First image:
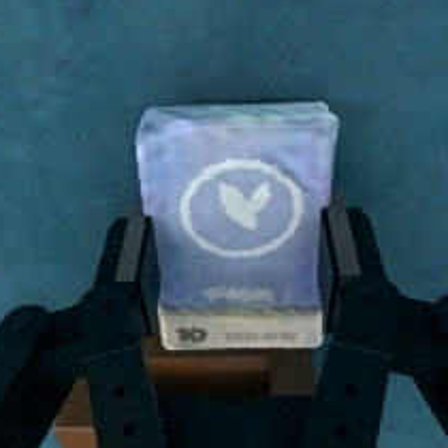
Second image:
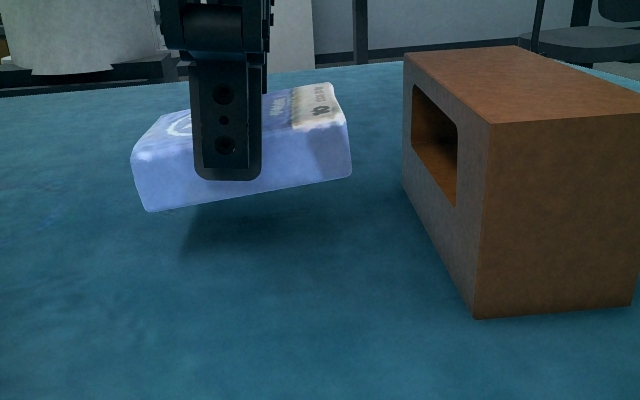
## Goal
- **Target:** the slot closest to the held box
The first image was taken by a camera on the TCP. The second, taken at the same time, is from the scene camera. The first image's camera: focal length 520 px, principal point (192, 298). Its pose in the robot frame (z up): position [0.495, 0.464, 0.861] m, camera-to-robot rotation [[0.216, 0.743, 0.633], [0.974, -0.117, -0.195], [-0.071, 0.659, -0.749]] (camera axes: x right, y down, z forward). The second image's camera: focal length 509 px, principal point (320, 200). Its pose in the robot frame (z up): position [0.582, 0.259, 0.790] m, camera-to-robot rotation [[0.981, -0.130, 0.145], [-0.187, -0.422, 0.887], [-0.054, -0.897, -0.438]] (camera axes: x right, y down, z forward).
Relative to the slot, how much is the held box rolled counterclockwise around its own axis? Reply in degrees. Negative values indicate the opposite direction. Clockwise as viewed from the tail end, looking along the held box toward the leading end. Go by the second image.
0
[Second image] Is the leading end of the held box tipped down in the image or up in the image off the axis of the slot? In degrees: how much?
7° up
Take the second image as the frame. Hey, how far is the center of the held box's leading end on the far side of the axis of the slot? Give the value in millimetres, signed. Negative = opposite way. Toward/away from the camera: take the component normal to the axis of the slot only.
17.1
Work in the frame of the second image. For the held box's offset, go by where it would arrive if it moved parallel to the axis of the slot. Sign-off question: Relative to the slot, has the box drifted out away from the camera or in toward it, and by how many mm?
Out away from the camera, 17.1 mm
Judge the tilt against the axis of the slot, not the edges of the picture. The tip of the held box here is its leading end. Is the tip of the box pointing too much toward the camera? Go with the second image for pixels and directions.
Yes
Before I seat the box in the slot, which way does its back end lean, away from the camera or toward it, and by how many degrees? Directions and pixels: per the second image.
Away from the camera, by 3 degrees.
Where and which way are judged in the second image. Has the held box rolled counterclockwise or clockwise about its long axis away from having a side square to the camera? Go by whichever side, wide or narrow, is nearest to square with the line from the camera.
clockwise
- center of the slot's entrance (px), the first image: (194, 382)
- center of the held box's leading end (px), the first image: (239, 332)
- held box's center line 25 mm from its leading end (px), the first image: (237, 271)
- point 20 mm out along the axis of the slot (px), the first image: (189, 347)
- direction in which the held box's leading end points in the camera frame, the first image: [0.07, 0.83, 0.55]
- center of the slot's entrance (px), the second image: (431, 137)
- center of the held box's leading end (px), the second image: (343, 122)
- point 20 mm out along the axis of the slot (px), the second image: (375, 142)
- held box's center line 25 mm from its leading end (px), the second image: (279, 135)
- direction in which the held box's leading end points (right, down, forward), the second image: [0.98, -0.19, -0.03]
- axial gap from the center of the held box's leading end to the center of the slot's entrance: 29.1 mm
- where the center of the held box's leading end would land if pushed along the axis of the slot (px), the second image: (418, 117)
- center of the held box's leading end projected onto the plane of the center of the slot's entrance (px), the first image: (242, 385)
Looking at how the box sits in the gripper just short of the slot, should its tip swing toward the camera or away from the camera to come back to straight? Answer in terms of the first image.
Its tip should swing 7° away from the camera.
